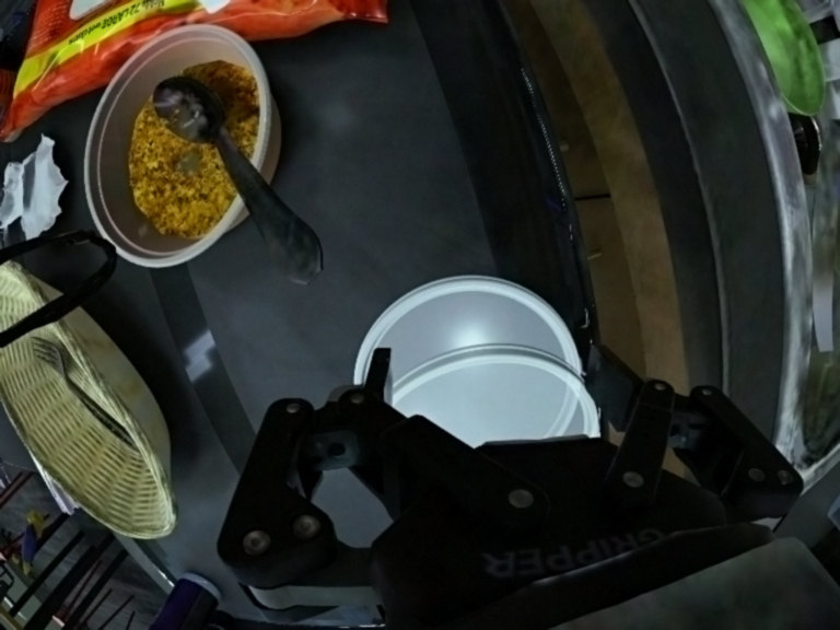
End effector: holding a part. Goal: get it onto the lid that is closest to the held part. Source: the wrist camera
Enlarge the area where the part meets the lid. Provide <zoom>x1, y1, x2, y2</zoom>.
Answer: <zoom>300, 140, 790, 630</zoom>
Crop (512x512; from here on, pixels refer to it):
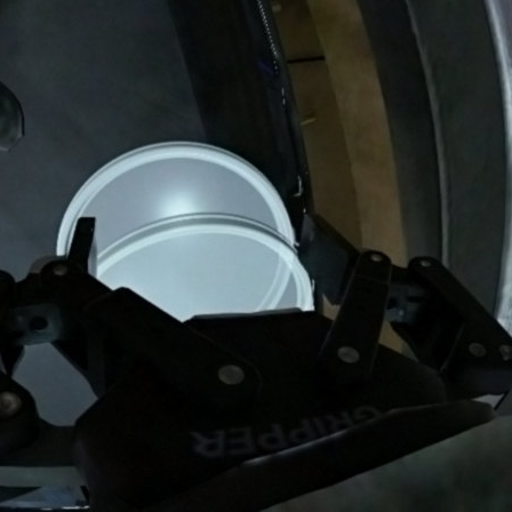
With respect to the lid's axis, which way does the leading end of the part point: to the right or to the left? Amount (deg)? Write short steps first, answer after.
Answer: Leading end at [191, 322]
10 mm back along its center line: [195, 336]
If it were straight, that would be at [194, 334]
The difference has a component of 0.3 px to the right
At about 2.17 px/mm, that's 0.3 / 2.17 = 0.1 mm
Its rear end leans asin(0.1 / 10) = 1° that way, so its leading end points to the left
Final answer: 1° left
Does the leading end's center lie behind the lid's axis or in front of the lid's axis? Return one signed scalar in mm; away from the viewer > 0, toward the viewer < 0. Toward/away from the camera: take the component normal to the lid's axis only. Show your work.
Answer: Leading end at [191, 322], lid at [178, 268]
Gap along the axis ≈ 11.4 mm
Pushed straight on, it lands at [189, 309]
Its miss has a component of 42.0 px away from the viewer
Scale that way ≈ 1.71 px/mm
Offset = 42.0 / 1.71 = 24.6 mm
Final answer: 24.6
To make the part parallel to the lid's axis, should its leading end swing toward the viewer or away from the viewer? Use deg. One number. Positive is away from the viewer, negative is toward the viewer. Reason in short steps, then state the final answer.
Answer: If it were straight, the part would be seen about 36° from end-on
It's seen about 45° from end-on
Its rear end leans 45 - 36 = 9° away from the viewer, so its leading end points toward the viewer
Final answer: 9
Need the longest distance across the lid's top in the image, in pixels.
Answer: 240
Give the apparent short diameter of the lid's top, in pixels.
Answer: 213
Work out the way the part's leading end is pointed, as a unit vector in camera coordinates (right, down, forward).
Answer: [-0.02, -0.40, 0.92]
